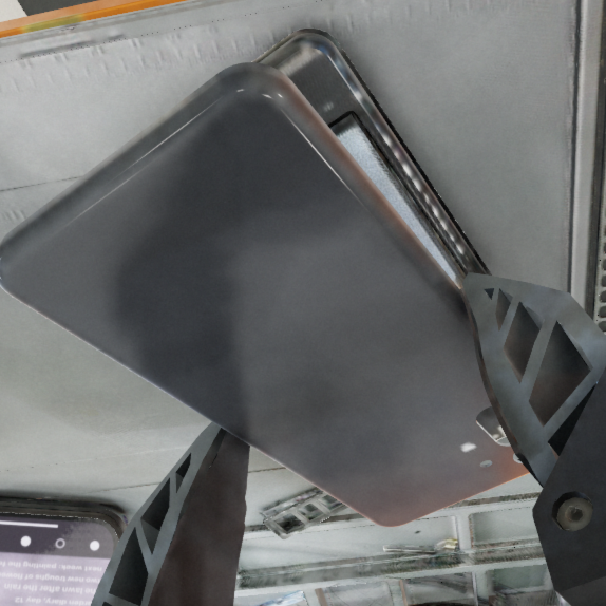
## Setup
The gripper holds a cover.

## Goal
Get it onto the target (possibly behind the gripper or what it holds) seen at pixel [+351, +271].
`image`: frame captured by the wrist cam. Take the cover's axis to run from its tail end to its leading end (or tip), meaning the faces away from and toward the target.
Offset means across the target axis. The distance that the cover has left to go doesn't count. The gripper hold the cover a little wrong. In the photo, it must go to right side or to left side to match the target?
Right side
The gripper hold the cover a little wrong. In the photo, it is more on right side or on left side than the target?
Left side
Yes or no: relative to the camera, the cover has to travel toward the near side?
Yes
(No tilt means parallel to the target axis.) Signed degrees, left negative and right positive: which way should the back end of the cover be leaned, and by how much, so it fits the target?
-5°
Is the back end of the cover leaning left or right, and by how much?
Right, 5°
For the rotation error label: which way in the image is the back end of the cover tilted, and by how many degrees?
Right, 5°
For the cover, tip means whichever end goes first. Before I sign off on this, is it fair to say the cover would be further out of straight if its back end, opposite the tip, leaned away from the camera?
Yes
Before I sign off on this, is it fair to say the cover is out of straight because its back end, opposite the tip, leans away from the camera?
Yes
